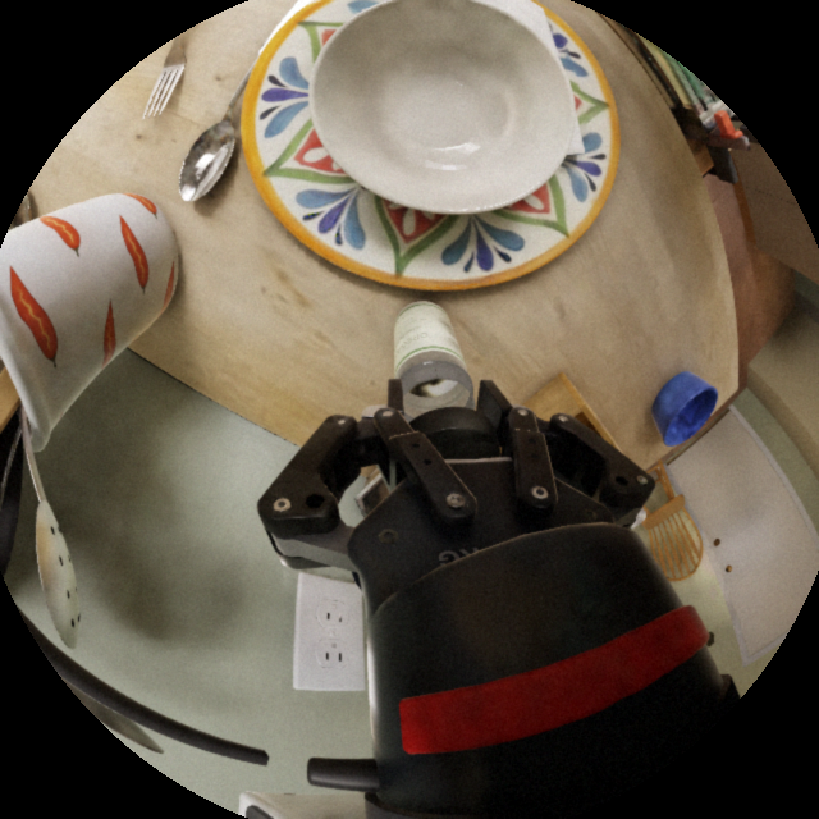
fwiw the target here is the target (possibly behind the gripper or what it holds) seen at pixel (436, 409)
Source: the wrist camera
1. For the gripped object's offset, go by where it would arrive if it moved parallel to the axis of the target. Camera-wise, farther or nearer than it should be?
Farther
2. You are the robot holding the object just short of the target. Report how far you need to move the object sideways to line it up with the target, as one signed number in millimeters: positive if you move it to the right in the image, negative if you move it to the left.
-2 mm
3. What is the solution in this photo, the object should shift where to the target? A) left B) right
A
